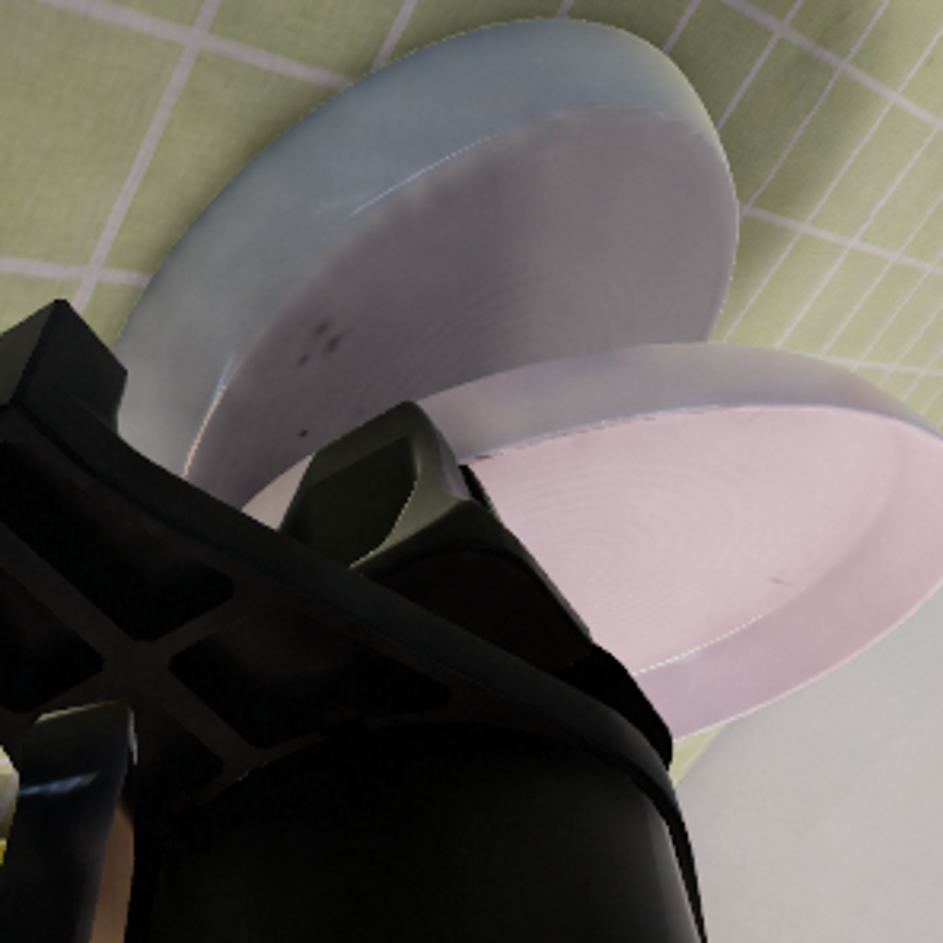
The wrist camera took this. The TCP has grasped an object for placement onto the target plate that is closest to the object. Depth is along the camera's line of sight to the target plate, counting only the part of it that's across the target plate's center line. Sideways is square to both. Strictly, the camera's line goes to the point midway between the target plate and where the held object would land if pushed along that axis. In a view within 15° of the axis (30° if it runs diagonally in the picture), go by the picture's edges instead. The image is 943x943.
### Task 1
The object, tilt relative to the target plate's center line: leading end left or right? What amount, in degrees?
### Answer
Right, 24°
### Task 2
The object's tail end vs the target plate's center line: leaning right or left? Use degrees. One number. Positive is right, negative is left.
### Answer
-24
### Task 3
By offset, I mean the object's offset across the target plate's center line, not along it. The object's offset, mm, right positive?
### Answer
-11.4 mm
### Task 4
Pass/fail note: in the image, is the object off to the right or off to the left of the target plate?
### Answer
Off to the left
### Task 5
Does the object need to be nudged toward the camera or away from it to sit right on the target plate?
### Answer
Toward it
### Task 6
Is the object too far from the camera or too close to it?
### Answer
Too far from the camera, by 7.1 mm.
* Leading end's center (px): (557, 561)
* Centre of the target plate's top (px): (489, 419)
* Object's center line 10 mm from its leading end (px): (567, 599)
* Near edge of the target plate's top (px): (340, 248)
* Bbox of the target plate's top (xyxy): [174, 114, 739, 663]
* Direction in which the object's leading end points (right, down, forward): [-0.24, -0.82, 0.52]
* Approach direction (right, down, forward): [-0.62, -0.63, 0.47]
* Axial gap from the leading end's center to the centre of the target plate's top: 3.64 cm
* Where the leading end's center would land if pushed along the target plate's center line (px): (465, 461)
